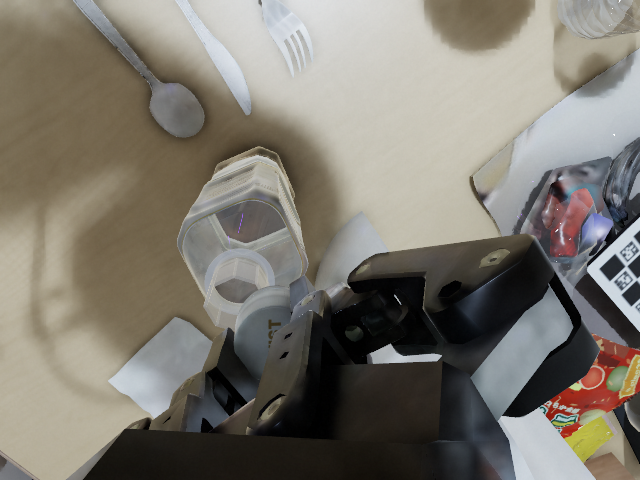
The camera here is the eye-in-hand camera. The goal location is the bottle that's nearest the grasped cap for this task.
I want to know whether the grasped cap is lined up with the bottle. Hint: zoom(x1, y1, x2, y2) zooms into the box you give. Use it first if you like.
zoom(160, 210, 400, 450)
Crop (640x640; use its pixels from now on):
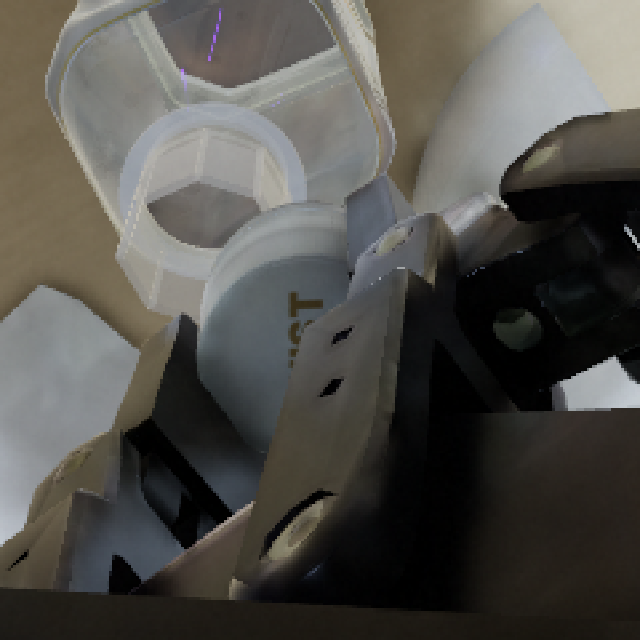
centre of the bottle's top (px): (204, 252)
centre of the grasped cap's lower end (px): (306, 303)
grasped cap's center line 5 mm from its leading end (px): (306, 314)
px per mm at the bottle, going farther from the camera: 5.8
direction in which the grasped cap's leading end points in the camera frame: [-0.10, -0.16, 0.98]
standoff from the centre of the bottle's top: 5.9 mm
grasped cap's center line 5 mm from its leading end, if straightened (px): (306, 320)
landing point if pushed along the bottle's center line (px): (305, 283)
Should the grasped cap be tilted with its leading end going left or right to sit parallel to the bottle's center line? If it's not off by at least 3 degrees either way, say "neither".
neither
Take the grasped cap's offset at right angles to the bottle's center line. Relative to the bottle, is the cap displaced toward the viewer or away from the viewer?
Away from the viewer
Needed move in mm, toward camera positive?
4.7 mm
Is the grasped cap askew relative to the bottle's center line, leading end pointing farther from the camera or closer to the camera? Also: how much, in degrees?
11 degrees farther
